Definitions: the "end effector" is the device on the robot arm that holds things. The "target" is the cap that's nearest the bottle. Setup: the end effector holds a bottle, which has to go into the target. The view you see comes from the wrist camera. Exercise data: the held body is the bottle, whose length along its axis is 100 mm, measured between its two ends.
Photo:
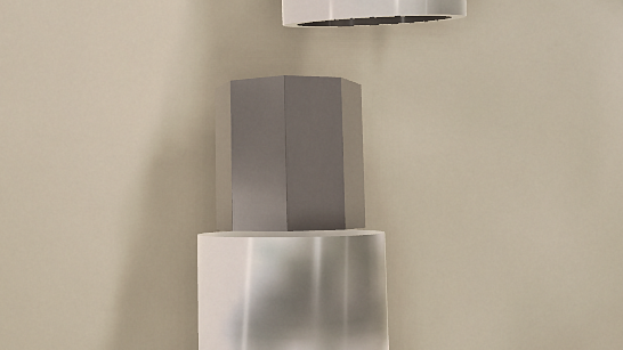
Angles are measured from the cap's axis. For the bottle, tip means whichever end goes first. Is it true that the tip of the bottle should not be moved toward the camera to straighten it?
No
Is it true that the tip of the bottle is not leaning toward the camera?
Yes
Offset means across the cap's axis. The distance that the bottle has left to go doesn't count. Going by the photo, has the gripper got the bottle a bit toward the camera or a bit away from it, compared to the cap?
A bit toward the camera, 3.3 mm.
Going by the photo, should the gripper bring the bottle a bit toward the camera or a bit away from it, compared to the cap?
A bit away from the camera, 3.3 mm.
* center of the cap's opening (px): (373, 21)
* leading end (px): (287, 86)
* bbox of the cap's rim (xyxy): [295, 15, 452, 26]
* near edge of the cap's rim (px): (377, 17)
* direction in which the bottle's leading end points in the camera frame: [-0.02, -0.99, 0.11]
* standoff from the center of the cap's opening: 8.5 mm
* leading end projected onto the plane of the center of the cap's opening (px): (285, 24)
